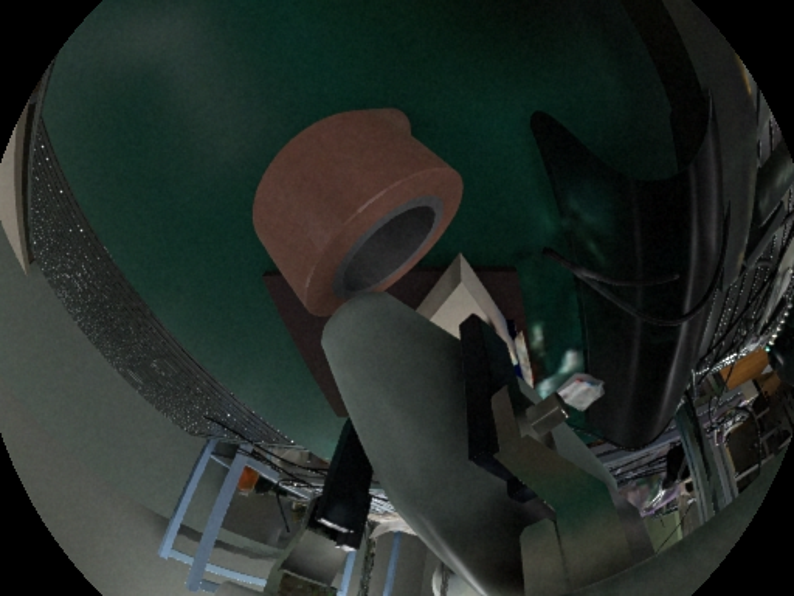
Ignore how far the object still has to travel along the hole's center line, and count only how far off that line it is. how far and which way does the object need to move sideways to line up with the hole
29.4 mm right
